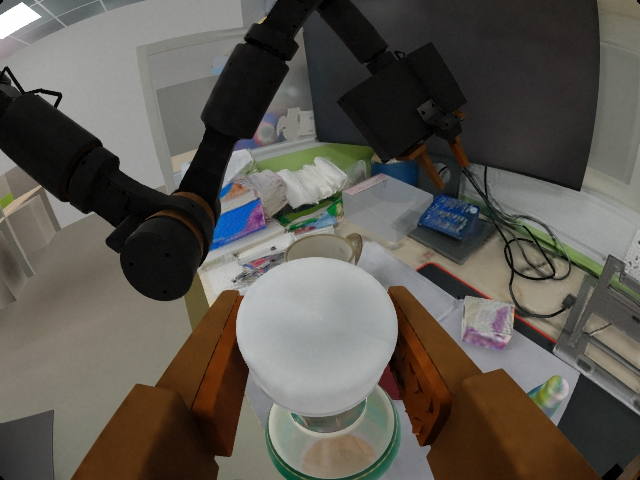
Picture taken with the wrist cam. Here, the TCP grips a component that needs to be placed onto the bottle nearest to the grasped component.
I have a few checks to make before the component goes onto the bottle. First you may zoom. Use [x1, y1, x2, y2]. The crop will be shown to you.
[220, 260, 440, 480]
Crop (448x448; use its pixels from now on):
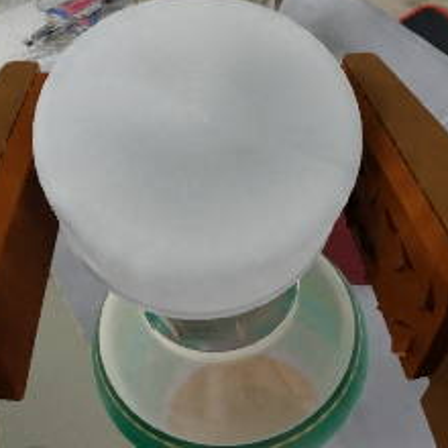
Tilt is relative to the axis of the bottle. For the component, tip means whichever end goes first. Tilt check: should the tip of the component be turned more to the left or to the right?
right
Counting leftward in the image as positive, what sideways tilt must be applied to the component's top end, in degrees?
4°
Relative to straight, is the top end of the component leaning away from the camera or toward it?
It leans 12 degrees toward the camera.
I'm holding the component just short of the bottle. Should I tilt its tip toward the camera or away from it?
Toward the camera.
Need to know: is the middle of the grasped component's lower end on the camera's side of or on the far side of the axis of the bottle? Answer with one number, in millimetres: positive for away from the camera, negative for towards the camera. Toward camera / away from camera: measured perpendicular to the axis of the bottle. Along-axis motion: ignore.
-4
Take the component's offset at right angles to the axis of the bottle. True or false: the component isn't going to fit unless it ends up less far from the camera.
False
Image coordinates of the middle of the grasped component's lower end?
[196, 184]
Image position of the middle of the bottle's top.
[211, 255]
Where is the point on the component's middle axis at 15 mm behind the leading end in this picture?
[197, 118]
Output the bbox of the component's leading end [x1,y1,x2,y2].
[58, 71, 334, 320]
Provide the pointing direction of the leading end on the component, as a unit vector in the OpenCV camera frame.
[-0.02, 0.72, 0.69]
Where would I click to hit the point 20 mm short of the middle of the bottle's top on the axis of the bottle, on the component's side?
[199, 184]
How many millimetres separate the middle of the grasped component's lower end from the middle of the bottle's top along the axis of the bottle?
26 mm
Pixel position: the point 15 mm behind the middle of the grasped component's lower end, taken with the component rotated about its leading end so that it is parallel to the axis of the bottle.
[181, 92]
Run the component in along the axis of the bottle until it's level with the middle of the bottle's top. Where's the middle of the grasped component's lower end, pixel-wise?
[214, 280]
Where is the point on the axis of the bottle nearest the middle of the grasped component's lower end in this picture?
[194, 153]
